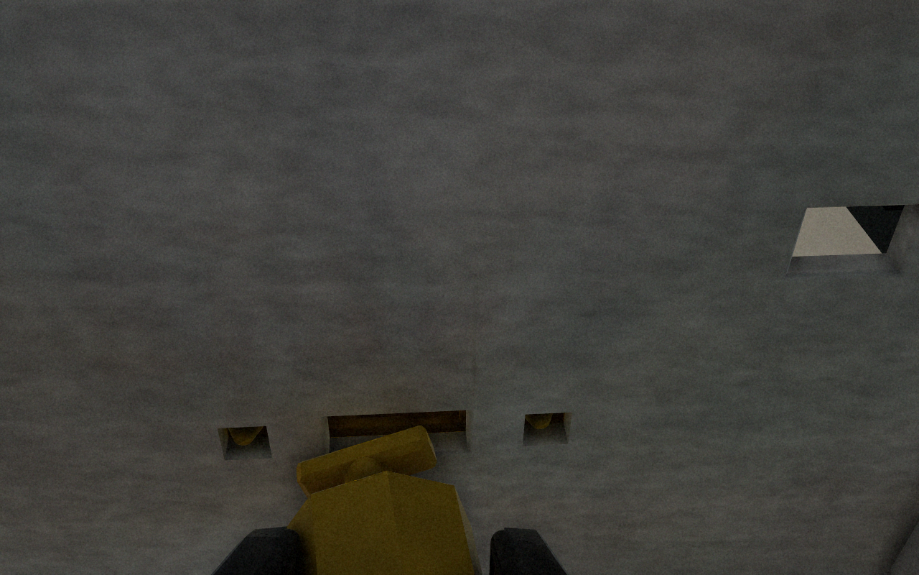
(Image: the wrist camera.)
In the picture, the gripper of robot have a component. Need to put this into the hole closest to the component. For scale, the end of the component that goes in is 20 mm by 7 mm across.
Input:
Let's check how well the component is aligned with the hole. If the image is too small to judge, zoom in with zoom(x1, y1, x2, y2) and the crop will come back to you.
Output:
zoom(100, 155, 520, 575)
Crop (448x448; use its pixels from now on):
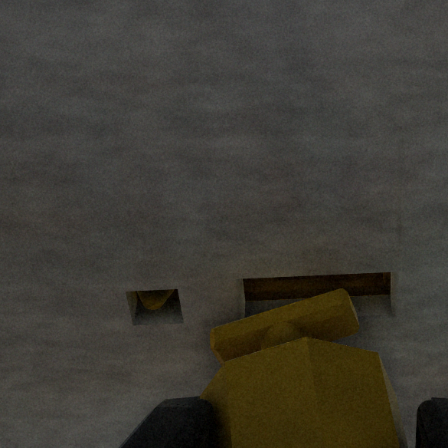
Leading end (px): [283, 318]
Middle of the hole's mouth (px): [317, 300]
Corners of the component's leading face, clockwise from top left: [206, 324], [344, 282], [357, 311], [223, 352]
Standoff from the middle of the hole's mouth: 2.9 mm
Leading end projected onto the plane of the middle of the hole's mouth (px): [283, 302]
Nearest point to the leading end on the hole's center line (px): [317, 315]

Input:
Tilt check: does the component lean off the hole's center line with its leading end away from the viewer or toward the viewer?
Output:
Toward

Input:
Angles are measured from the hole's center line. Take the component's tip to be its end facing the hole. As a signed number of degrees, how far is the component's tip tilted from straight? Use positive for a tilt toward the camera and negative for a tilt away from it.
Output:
+2°

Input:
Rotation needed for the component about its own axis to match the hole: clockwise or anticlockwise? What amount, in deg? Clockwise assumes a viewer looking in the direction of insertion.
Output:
Clockwise, 14°

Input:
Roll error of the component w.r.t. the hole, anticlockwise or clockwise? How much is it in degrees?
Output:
Anticlockwise, 14°

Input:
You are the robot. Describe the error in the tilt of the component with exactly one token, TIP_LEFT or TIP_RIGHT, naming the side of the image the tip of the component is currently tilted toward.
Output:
TIP_LEFT

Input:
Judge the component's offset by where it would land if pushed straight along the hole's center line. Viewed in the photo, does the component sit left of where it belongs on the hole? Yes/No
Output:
Yes

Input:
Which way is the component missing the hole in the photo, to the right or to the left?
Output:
It's missing it to the left.

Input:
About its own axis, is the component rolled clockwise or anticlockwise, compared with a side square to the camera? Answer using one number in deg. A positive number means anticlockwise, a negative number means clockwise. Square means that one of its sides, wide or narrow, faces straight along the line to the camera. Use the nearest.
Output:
12
